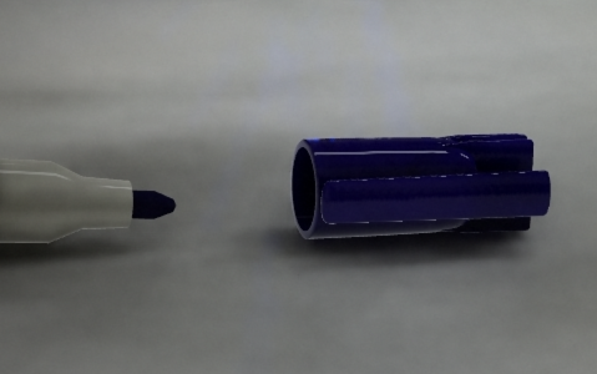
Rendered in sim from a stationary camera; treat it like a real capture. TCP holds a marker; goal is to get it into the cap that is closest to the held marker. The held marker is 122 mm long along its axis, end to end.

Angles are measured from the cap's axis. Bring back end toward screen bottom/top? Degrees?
Toward screen bottom, 3.6°
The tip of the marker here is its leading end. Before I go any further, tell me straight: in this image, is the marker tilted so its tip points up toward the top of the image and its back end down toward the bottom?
No
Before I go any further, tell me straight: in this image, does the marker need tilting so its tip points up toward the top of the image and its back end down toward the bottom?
Yes
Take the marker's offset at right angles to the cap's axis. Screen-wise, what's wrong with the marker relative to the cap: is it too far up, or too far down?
It's too far down on the screen.
